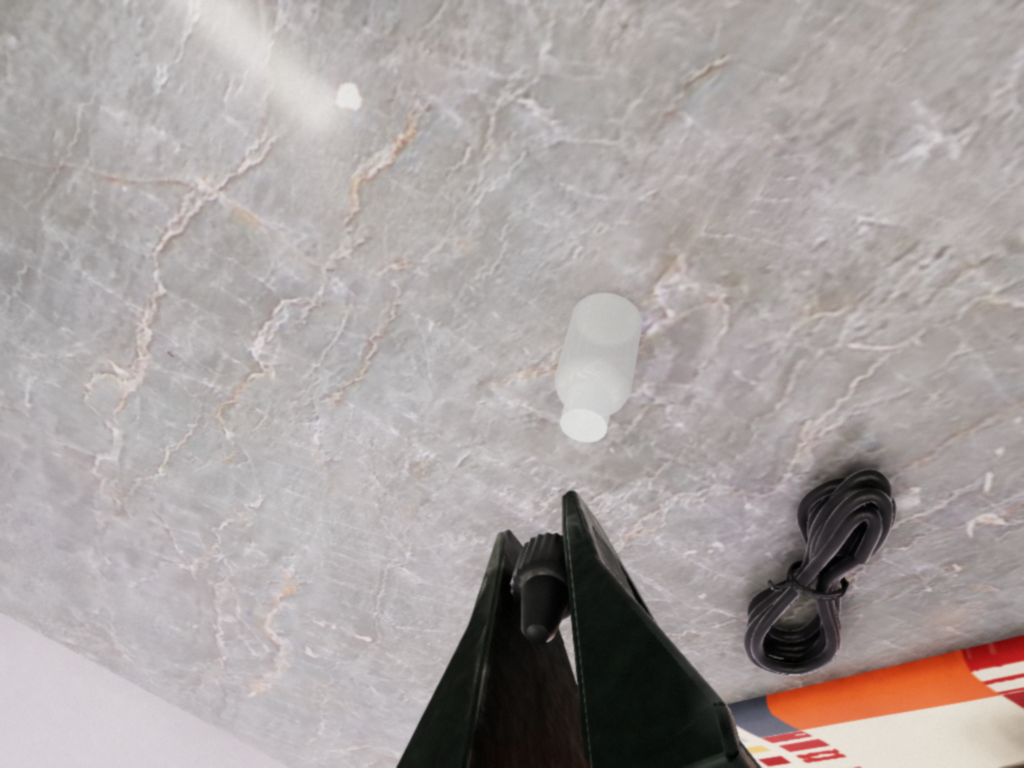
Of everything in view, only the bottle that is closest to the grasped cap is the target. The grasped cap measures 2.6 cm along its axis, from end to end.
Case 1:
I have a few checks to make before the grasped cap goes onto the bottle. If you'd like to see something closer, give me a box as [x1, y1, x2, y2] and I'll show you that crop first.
[280, 250, 740, 710]
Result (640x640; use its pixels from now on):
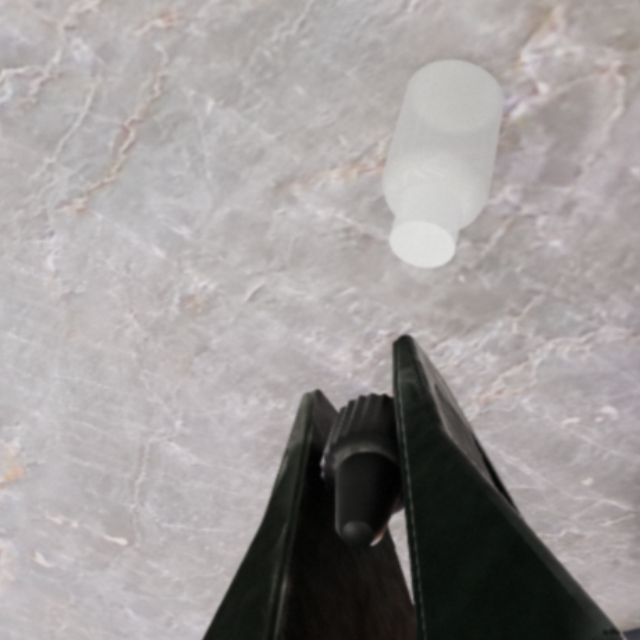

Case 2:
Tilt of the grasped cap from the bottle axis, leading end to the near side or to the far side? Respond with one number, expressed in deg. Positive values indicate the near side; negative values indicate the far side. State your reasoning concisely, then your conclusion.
If it were straight, the grasped cap would be seen about 57° from end-on
It's seen about 32° from end-on
Its tail end leans 57 - 32 = 25° to the near side, so its leading end points to the far side
=> -25

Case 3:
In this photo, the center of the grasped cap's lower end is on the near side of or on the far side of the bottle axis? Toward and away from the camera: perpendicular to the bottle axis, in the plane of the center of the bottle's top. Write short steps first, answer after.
Leading end at (379, 435), bottle at (422, 244)
Gap along the axis ≈ 35.0 mm
Pushed straight on, it lands at (415, 274)
Its miss has a component of 30.6 px to the far side
Scale that way ≈ 3.8 px/mm
Offset = 30.6 / 3.8 = 8.1 mm
=> Far side

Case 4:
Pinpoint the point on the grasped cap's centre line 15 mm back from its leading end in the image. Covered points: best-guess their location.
(367, 490)

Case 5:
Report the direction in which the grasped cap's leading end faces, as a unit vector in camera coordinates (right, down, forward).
[0.17, -0.30, 0.94]

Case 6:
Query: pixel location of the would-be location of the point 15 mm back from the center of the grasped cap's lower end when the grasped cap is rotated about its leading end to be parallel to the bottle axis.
(360, 520)

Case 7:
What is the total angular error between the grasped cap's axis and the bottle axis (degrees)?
25
